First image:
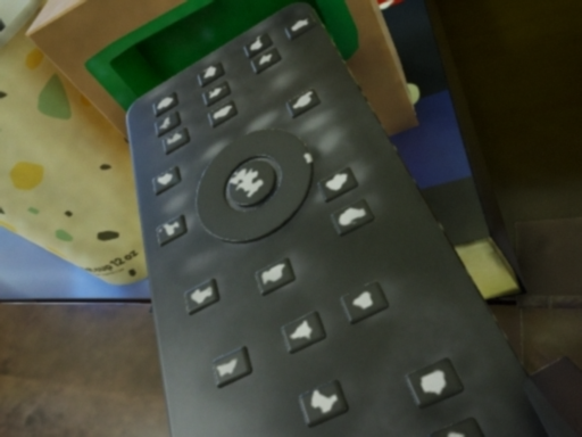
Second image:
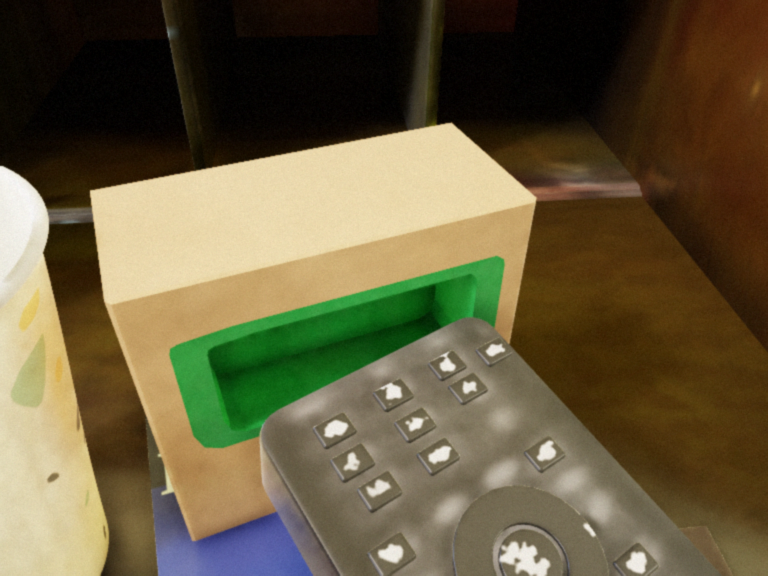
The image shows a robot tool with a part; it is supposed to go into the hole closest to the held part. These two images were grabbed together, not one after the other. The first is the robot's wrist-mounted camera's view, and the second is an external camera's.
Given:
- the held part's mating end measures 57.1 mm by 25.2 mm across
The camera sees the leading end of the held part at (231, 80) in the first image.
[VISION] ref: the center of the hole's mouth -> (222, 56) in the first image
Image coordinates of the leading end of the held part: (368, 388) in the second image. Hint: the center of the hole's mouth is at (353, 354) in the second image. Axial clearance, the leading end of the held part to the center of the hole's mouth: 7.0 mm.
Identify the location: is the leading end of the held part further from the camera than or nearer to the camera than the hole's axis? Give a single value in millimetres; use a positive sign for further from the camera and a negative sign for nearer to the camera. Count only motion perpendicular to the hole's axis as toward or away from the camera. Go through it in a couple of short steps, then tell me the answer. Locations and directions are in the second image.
The second image: leading end at (368, 388), hole at (353, 354)
The first image: leading end at (231, 80), hole at (222, 56)
Let g be the gap along the axis, d the offset away from the second image's camera, and s the offset to the right in the second image
s ≈ -0.5 mm
In the second image it looks 8.2 mm out along the axis: 0.75 g + 0.66 d = 8.2
In the first image it looks 3.6 mm across the axis (right is positive): 0.85 d + 0.53 s = 3.6
Solving: g = 6.9 mm, d = 4.5 mm
Answer: 4.5

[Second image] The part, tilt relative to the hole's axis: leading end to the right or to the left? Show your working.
Leading end at (368, 388)
30 mm back along its center line: (451, 501)
If it were straight, that would be at (428, 501)
The difference has a component of 21.1 px to the right
At about 5.22 px/mm, that's 21.1 / 5.22 = 4.0 mm
Its back end leans asin(4.0 / 30) = 8° that way, so its leading end points to the left
Answer: Left

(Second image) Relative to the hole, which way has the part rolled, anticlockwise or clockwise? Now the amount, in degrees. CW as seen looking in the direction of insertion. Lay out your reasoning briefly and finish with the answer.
Across its leading end, its midline runs from (259, 445) to (460, 340)
Matched to the hole, that would run from (259, 446) to (460, 339)
So it's rolled about 1° clockwise
Answer: Clockwise, 1°

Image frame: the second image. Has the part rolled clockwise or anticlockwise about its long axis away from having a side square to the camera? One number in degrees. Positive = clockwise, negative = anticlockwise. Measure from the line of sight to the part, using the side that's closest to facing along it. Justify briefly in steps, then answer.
Across its leading end, its midline runs from (259, 445) to (460, 340)
Square to the camera, that would run from (270, 462) to (462, 317)
So it's rolled about 23° clockwise
Answer: 23

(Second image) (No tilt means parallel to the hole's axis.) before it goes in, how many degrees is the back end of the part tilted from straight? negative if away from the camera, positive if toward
-14°

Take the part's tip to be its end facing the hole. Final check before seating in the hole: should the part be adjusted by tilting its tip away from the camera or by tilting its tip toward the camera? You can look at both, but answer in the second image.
It should be adjusted by tilting its tip 14° away from the camera.

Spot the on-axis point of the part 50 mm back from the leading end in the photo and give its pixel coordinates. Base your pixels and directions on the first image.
(279, 217)

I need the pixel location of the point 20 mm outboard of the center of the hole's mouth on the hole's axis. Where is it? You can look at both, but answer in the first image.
(216, 97)

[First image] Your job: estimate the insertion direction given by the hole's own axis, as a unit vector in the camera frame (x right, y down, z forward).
[-0.01, -0.75, 0.67]

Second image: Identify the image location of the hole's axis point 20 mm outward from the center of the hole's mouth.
(388, 420)

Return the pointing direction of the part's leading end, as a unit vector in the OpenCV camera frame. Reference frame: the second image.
[-0.56, -0.67, 0.49]

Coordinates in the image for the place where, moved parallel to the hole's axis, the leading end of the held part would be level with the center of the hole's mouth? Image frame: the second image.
(357, 367)

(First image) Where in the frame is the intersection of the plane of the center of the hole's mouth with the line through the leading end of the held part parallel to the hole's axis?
(233, 67)

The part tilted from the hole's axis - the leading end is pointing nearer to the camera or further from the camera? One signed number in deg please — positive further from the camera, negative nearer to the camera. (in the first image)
-1
